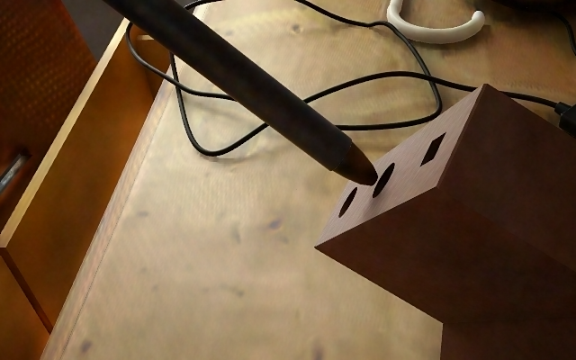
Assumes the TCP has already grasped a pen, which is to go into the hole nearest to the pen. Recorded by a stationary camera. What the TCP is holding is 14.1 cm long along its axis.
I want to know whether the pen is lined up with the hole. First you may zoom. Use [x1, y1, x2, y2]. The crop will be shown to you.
[270, 80, 440, 250]
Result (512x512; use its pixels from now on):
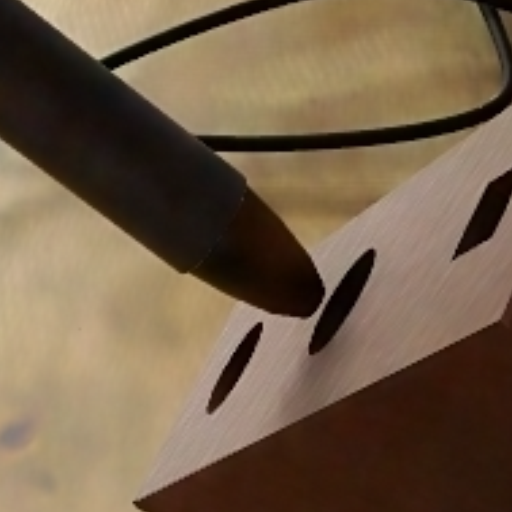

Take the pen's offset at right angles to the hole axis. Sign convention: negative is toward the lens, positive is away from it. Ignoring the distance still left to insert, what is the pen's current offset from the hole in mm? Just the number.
3.2

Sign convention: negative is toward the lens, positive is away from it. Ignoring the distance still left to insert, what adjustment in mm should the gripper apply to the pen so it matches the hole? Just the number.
-3.2

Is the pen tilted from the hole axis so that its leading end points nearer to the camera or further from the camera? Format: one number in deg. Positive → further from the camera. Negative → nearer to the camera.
13

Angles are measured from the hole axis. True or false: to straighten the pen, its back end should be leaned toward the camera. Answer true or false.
false

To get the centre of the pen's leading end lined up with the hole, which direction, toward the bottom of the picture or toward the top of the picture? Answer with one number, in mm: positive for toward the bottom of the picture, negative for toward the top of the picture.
-1.4

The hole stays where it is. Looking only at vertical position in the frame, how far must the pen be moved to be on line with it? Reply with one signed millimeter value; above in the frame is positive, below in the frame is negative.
+1.4 mm

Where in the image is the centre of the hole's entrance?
(341, 301)

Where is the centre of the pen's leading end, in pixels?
(316, 305)

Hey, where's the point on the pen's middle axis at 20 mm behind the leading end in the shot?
(144, 173)

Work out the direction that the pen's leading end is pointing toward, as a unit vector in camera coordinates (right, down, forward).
[0.77, 0.56, 0.31]

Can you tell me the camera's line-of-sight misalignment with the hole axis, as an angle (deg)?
78

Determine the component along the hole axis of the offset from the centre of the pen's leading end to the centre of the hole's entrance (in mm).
1.1

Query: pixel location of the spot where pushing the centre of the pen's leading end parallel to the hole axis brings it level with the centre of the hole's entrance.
(326, 311)

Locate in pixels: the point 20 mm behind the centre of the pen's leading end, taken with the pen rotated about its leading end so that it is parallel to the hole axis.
(121, 188)
